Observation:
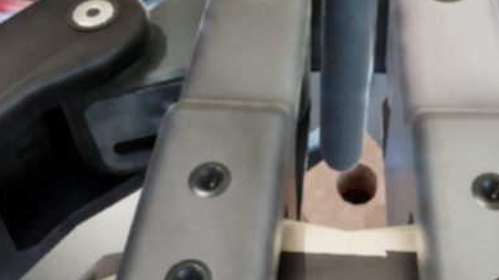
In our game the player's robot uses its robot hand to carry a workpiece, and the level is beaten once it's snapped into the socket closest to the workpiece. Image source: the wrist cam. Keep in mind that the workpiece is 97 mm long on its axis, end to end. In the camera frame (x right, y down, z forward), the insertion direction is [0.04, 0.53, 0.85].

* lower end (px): (341, 155)
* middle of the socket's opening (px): (357, 183)
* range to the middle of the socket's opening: 21.6 cm
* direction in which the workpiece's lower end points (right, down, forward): [0.00, 0.74, 0.68]
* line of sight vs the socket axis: 16°
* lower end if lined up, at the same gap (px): (358, 147)
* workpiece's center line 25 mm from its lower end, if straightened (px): (340, 118)
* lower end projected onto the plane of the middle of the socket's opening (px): (341, 190)

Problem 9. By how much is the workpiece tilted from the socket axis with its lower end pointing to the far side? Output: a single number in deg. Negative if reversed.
-16

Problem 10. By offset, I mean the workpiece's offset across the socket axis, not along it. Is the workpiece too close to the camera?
Yes.

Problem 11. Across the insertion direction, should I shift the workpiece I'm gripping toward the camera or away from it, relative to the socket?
I should shift it away from the camera.

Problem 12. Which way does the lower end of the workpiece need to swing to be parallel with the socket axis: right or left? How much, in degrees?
1° right

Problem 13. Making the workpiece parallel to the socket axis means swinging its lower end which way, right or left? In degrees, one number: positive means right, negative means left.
1
